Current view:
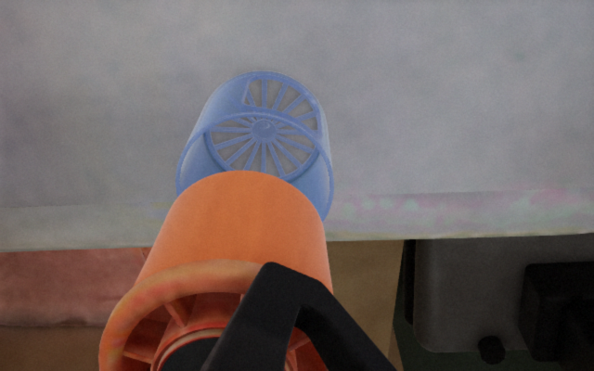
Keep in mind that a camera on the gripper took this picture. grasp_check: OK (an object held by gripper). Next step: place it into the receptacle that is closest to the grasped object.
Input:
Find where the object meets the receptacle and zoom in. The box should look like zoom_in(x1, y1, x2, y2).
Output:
zoom_in(80, 51, 400, 371)
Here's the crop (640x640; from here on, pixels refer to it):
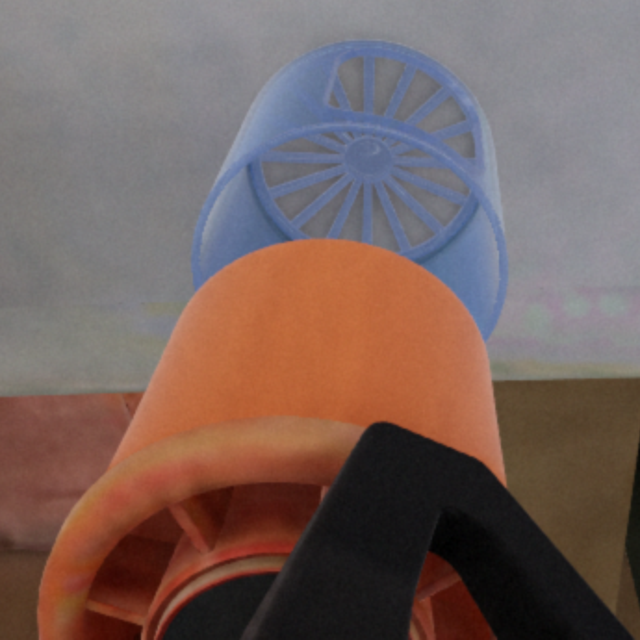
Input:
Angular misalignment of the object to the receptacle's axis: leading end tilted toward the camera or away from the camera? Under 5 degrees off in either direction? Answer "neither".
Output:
neither
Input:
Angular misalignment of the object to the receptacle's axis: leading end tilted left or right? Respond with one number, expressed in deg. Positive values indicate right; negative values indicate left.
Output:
-1
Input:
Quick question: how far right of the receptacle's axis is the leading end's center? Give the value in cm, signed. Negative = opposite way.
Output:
-0.04
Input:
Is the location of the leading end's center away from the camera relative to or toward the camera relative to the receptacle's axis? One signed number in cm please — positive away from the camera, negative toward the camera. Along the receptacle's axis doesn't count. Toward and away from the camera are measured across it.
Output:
0.21
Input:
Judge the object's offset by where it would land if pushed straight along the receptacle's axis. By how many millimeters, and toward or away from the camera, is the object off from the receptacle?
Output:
2.1 mm away from the camera.
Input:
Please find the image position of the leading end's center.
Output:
(329, 381)
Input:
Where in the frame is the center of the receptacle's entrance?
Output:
(349, 273)
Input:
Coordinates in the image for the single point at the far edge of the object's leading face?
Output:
(308, 507)
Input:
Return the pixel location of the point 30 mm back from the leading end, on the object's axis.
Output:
(311, 505)
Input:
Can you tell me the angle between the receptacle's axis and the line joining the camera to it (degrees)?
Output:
28 degrees
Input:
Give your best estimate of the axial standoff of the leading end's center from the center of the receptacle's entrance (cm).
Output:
3.24 cm
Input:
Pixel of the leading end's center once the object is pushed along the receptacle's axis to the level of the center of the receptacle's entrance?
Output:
(345, 283)
